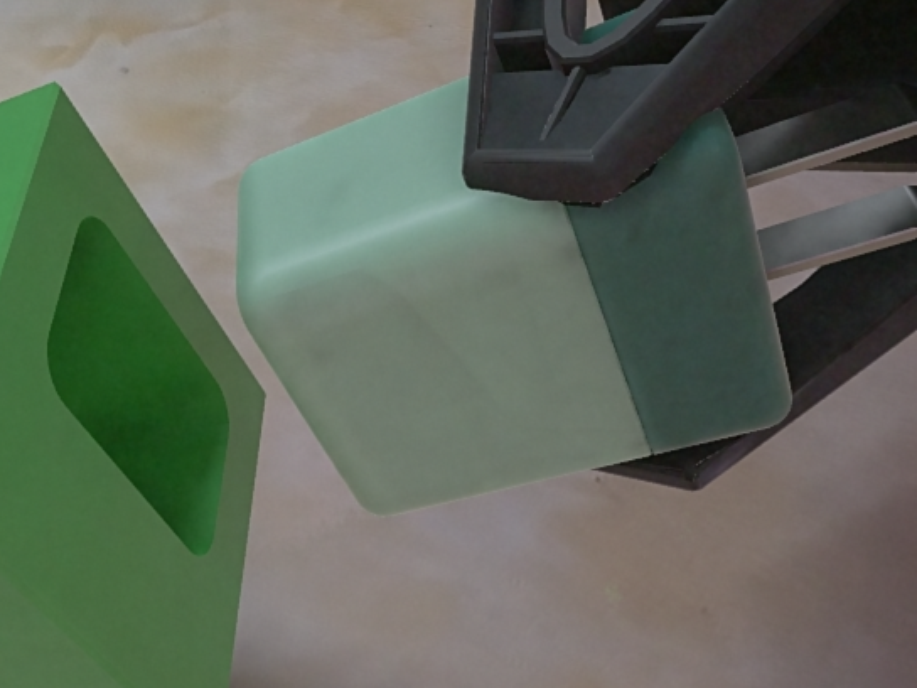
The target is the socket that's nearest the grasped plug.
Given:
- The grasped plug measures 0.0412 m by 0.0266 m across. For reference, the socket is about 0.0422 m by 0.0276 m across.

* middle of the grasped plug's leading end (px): (301, 351)
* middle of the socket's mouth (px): (149, 391)
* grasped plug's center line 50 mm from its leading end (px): (789, 198)
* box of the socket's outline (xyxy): [37, 196, 233, 572]
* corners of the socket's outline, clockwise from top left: (86, 196), (233, 405), (208, 572), (37, 373)
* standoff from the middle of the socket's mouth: 19.9 mm
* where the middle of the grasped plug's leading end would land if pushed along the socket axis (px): (152, 382)
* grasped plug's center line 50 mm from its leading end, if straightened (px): (804, 245)
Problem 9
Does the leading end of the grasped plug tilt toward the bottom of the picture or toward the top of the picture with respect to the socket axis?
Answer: down
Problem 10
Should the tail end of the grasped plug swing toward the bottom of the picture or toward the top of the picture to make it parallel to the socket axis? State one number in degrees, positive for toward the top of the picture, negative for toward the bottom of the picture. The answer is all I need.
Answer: -5.4
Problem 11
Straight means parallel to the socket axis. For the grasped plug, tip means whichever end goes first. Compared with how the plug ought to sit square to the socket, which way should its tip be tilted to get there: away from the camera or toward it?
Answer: Away from the camera
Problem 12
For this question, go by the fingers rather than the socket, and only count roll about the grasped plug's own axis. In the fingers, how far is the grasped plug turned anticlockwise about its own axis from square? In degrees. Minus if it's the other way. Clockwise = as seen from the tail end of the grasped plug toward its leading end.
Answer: -0.3
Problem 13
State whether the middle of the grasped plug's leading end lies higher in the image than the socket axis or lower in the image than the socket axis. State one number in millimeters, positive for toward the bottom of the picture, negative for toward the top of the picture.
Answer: -1.1
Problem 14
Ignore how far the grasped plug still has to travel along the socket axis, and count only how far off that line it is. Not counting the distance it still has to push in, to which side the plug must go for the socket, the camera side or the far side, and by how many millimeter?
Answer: To the camera side, 1.2 mm.
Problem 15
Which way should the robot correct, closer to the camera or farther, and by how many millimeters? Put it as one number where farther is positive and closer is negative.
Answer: -1.2 mm
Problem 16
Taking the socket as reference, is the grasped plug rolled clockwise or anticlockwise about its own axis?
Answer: clockwise
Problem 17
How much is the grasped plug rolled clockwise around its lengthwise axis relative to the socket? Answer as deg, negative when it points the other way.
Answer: 1.9
